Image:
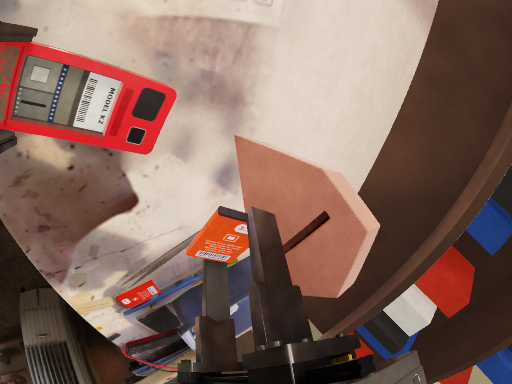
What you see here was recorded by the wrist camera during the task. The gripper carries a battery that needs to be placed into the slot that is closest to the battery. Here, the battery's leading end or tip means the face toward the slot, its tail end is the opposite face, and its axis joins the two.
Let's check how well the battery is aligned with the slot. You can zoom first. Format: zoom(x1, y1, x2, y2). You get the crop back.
zoom(160, 140, 340, 320)
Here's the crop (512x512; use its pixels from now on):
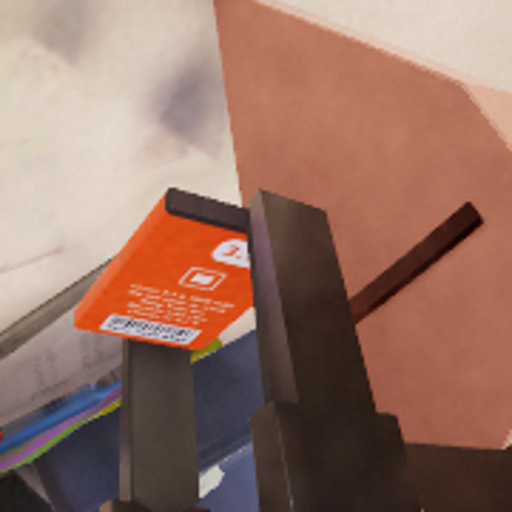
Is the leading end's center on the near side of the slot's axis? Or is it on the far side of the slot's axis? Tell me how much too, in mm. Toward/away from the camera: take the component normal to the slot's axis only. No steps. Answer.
Far side, 22.3 mm
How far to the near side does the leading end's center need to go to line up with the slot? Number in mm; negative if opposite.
22.3
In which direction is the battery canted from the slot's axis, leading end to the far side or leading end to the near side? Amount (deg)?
Near side, 12°
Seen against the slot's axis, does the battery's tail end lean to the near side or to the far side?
Far side
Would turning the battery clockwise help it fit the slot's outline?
No.
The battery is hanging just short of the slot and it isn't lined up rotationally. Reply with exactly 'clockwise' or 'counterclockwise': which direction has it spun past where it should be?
clockwise
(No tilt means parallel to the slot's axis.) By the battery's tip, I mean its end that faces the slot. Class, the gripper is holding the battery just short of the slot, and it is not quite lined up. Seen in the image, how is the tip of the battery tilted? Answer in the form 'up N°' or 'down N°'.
down 20°
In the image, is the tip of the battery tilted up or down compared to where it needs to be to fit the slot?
down
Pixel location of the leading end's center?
(253, 296)
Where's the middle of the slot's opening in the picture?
(396, 277)
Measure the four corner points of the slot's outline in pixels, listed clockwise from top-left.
(320, 322), (469, 199), (485, 222), (332, 342)
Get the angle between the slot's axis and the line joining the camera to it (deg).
33°
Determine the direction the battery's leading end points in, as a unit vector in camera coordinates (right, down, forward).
[0.83, 0.28, 0.49]
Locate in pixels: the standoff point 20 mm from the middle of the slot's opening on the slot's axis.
(346, 290)
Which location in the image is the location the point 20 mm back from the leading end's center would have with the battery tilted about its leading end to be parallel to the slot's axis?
(186, 309)
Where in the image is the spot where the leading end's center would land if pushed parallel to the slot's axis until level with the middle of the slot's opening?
(321, 281)
